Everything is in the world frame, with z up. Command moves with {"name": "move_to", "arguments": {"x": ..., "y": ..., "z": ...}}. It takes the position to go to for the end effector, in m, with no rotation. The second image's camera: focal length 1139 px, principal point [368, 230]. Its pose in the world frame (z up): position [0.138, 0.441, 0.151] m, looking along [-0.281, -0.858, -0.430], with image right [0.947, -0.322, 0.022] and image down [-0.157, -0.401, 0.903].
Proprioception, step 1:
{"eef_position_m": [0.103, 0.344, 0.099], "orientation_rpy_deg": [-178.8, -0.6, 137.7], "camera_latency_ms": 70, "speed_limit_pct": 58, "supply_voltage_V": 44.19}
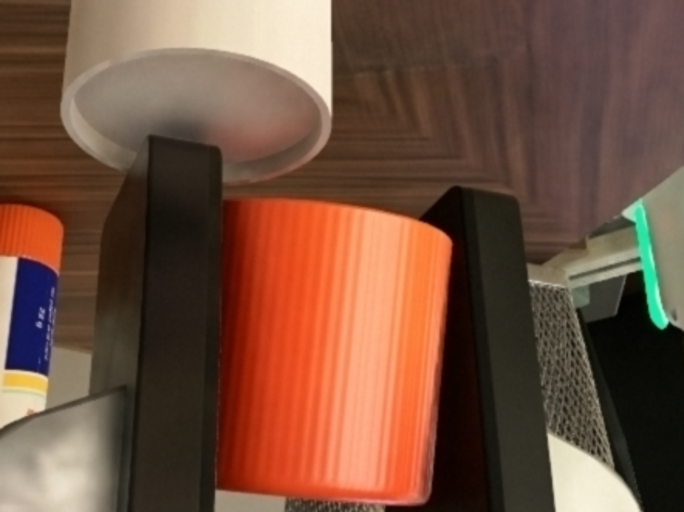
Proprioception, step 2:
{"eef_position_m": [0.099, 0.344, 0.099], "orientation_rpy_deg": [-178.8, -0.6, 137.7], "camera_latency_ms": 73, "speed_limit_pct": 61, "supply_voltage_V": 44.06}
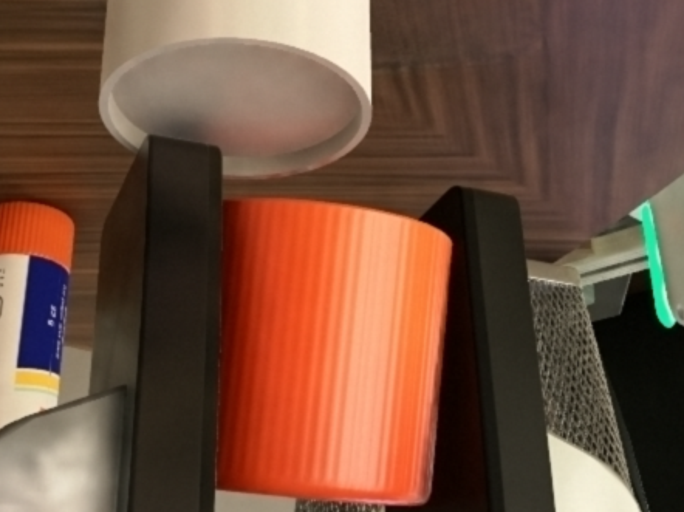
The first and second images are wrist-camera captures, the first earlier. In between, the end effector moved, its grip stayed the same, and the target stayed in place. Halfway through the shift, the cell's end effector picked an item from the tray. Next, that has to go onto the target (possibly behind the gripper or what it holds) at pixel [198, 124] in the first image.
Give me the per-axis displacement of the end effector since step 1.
[-0.004, 0.000, 0.000]

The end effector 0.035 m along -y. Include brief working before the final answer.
Now at [0.099, 0.344, 0.099]
Move by [0.000, -0.035, 0.000]
x: 0.099 + 0.000 = 0.099
y: 0.344 - 0.035 = 0.309
z: 0.099 + 0.000 = 0.099
Final answer: {"name": "move_to", "arguments": {"x": 0.099, "y": 0.309, "z": 0.099}}
